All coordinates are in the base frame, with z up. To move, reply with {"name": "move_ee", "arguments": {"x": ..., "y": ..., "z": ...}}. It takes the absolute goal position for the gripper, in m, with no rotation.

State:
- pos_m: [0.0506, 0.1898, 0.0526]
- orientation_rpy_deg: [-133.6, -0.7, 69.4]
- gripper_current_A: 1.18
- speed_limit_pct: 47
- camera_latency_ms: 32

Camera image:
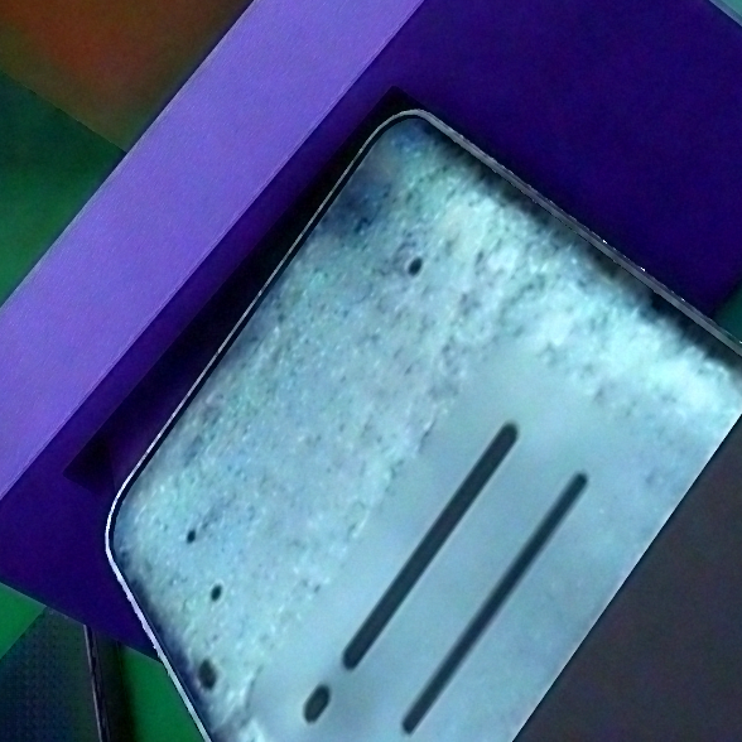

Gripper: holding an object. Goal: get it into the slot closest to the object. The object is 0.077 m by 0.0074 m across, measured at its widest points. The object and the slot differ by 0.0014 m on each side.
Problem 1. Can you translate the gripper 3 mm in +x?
{"name": "move_ee", "arguments": {"x": 0.0536, "y": 0.1898, "z": 0.0526}}
